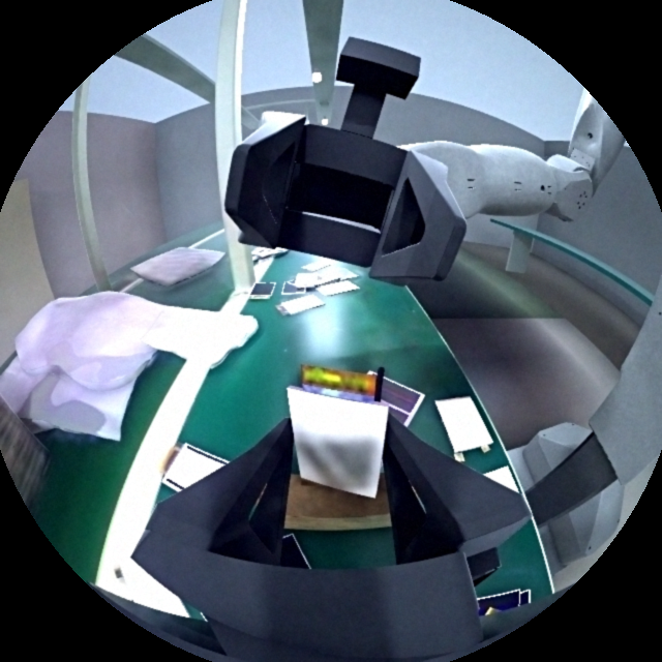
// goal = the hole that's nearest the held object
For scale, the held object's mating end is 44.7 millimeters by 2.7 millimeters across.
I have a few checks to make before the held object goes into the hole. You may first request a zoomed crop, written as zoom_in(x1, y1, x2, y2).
zoom_in(220, 310, 450, 540)
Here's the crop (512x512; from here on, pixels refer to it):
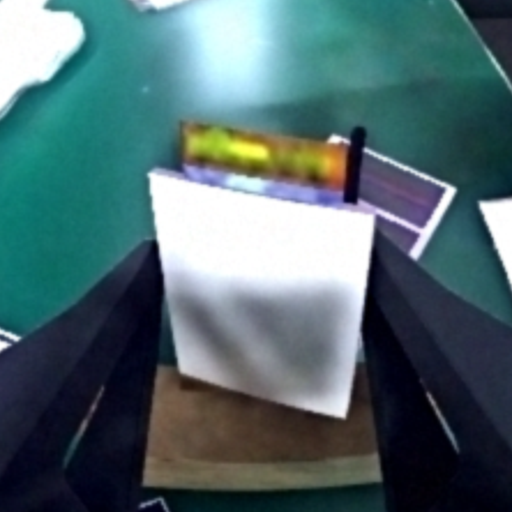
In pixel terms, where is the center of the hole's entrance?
(264, 385)
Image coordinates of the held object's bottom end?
(260, 394)
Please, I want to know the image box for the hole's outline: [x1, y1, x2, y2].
[179, 375, 349, 390]
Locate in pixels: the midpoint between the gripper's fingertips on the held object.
(258, 255)
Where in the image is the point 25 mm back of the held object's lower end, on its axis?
(260, 332)
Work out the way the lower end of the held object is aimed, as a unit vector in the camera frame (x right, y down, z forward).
[0.02, 0.95, 0.31]
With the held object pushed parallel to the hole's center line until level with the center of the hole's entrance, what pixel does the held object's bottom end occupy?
(260, 403)
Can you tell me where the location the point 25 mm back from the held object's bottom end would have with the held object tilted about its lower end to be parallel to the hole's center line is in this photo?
(261, 356)
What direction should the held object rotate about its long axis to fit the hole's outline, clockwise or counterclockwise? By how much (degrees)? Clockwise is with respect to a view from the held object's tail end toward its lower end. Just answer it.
22° counterclockwise
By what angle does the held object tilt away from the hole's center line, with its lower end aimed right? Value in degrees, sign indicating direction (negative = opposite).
1
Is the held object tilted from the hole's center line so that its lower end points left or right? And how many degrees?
1° right
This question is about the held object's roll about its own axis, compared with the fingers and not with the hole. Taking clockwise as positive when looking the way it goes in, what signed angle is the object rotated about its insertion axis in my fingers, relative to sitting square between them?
21°
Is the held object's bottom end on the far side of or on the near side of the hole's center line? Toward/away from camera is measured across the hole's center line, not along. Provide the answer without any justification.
Near side
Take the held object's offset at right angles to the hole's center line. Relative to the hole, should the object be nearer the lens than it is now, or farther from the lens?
Farther
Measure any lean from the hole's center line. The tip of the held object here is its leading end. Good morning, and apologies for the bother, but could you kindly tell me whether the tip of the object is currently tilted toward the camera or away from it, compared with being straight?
Toward
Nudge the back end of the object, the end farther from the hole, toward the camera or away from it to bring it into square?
Toward the camera
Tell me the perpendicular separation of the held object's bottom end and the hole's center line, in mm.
5.7
